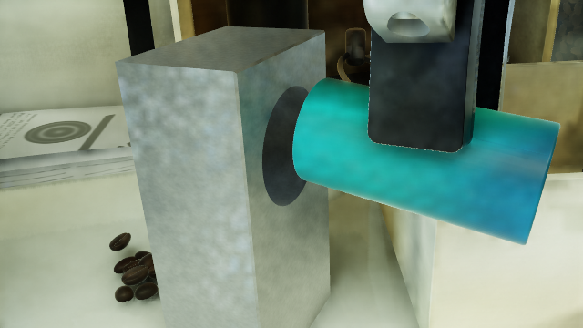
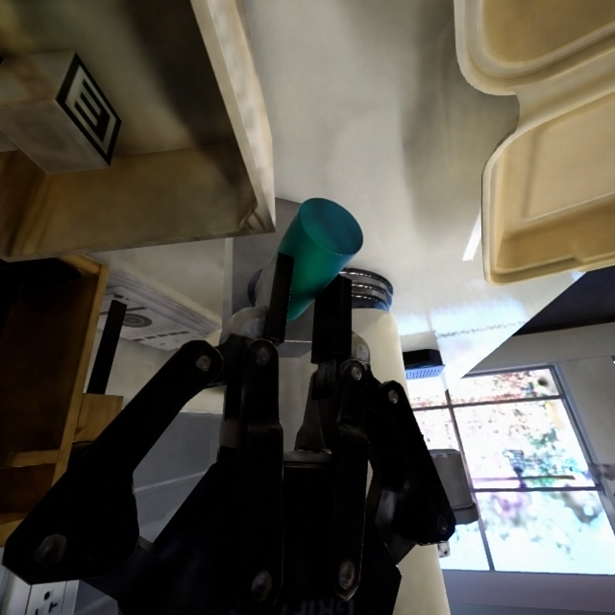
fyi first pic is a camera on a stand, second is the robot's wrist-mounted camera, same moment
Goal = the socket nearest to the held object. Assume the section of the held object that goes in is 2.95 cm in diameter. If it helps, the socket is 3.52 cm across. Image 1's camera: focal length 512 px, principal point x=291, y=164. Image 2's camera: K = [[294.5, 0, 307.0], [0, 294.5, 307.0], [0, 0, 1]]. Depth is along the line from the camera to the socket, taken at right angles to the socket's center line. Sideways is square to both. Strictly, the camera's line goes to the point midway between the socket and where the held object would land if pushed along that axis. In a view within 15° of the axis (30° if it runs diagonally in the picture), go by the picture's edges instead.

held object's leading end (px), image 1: x=317, y=129
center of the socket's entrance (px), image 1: x=292, y=146
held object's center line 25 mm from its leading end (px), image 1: x=403, y=150
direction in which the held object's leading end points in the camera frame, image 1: [-0.87, -0.25, 0.42]
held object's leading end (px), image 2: x=280, y=297
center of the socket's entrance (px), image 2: x=277, y=293
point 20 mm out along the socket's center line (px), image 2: x=289, y=277
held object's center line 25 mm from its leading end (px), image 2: x=298, y=271
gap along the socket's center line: 7.6 mm
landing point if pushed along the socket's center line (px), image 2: x=276, y=302
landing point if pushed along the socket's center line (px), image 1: x=293, y=126
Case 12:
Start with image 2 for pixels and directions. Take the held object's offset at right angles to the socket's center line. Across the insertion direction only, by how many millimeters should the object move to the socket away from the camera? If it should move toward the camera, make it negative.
+5.4 mm
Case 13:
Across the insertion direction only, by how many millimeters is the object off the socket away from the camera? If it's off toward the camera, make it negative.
-5.4 mm
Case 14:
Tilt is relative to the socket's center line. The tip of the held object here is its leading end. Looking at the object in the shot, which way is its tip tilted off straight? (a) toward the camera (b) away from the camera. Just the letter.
a
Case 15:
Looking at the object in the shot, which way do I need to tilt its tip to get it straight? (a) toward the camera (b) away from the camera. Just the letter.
b
